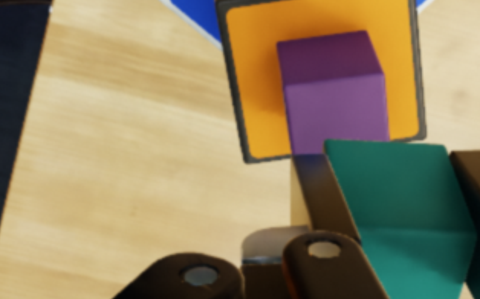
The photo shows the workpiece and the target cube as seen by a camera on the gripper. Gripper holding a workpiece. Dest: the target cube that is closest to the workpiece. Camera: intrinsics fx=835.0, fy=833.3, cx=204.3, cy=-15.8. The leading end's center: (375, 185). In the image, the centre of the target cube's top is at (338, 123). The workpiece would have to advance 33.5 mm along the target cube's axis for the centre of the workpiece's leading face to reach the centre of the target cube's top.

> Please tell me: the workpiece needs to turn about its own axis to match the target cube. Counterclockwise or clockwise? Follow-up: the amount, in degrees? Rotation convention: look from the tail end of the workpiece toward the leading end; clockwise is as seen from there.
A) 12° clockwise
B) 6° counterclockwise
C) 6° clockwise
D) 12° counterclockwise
D
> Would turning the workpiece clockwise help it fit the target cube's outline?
No.
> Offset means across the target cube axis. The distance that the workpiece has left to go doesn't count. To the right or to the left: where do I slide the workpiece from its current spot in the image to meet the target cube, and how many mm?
To the left, 4.2 mm
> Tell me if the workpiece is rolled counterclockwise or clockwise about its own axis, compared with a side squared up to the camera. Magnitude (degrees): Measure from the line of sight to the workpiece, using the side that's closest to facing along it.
clockwise, 19°
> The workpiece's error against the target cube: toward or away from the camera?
Toward
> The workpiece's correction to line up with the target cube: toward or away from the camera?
Away
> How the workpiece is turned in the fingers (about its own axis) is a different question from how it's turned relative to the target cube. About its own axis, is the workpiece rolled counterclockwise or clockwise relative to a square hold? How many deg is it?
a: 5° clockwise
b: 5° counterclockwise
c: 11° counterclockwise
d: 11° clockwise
a
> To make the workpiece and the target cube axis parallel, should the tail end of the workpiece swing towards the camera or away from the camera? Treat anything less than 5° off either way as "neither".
towards
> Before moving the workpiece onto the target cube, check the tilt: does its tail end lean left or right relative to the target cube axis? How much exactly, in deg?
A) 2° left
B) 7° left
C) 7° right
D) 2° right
A
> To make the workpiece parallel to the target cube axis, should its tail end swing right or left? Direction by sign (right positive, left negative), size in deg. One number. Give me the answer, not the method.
2
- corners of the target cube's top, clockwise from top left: (282, 86), (385, 72), (392, 159), (293, 171)
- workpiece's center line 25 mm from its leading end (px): (398, 280)
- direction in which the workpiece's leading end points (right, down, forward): [0.01, -0.49, 0.87]
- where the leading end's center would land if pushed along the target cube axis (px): (350, 103)
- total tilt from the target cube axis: 6°
